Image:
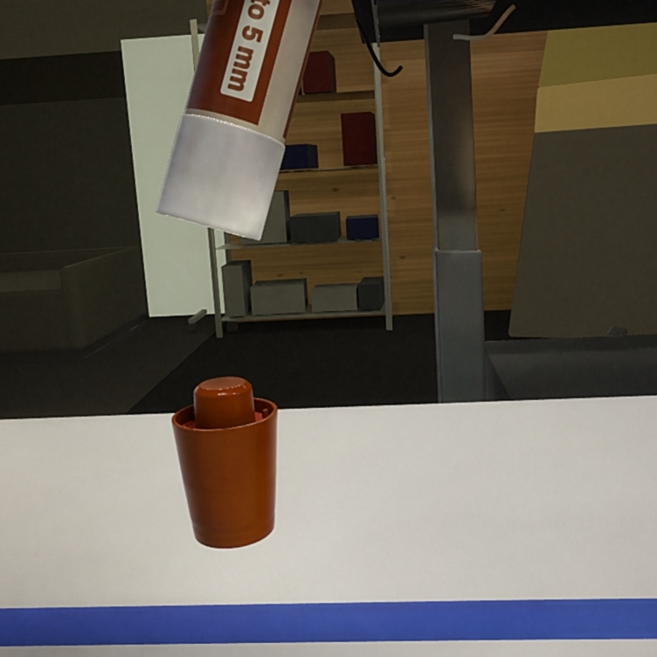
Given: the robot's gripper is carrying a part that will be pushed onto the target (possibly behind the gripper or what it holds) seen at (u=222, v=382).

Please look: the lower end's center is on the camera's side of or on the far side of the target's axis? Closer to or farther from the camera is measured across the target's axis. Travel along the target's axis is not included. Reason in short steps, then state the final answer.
Lower end at [207, 227], target at [222, 382]
Gap along the axis ≈ 28.2 mm
Pushed straight on, it lands at [221, 389]
Its miss has a component of 6.3 px towards the camera
Scale that way ≈ 1.5 px/mm
Offset = 6.3 / 1.5 = 4.2 mm
Answer: Camera's side

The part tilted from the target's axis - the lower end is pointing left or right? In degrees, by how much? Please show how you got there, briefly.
Lower end at [207, 227]
30 mm back along its center line: [255, 53]
If it were straight, that would be at [192, 42]
The difference has a component of 62.1 px right
At about 6.12 px/mm, that's 62.1 / 6.12 = 10.1 mm
Its top leans asin(10.1 / 30) = 20° that way, so its lower end points left
Answer: Left, 20 deg

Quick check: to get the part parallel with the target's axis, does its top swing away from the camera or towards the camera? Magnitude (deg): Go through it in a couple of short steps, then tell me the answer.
If it were straight, the part would be seen about 87° from end-on
It's seen about 90° from end-on
Its top leans 90 - 87 = 3° away from the camera, so its lower end points towards the camera
Answer: Towards, 3 deg
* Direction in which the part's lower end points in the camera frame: [-0.27, 0.96, 0.02]
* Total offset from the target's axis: 4.2 mm
